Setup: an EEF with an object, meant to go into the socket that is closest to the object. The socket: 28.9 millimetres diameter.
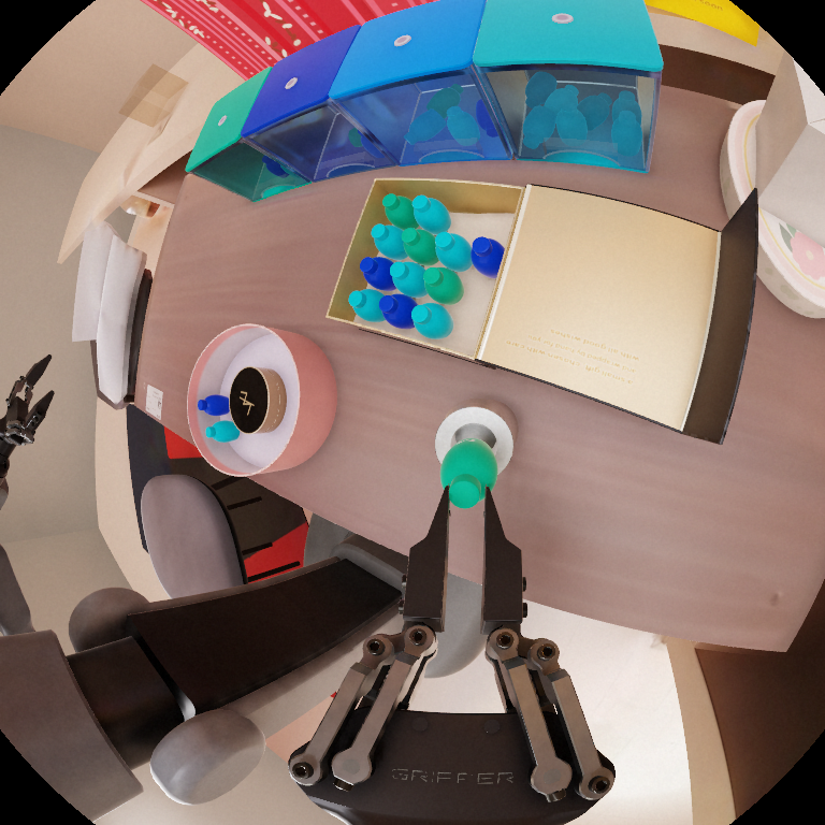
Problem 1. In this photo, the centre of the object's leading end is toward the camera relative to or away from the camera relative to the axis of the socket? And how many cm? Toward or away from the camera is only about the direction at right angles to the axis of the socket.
toward, 0.48 cm
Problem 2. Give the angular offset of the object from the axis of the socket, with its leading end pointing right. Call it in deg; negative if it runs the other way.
0
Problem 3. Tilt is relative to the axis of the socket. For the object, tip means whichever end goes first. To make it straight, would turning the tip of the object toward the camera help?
No
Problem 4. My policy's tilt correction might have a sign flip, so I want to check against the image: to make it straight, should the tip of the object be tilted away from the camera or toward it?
The tip should be tilted away from the camera.
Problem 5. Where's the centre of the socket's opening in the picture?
(473, 446)
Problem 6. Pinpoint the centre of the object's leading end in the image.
(471, 458)
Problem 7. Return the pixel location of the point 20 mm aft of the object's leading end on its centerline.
(468, 474)
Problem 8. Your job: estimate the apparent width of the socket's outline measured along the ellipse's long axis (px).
47 px
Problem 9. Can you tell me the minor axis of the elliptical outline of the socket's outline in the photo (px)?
45 px
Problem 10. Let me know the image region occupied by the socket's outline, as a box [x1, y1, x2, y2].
[450, 423, 497, 468]
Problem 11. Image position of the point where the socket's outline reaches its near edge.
(478, 423)
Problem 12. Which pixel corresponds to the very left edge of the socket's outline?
(450, 441)
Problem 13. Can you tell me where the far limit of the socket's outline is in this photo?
(469, 467)
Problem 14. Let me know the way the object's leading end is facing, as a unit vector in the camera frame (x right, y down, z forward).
[0.23, -0.25, 0.94]
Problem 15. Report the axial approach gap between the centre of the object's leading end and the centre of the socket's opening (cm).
3.68 cm
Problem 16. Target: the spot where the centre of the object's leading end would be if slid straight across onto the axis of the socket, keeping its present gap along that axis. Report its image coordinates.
(469, 467)
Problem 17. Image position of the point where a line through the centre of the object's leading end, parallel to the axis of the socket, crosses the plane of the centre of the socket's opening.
(475, 438)
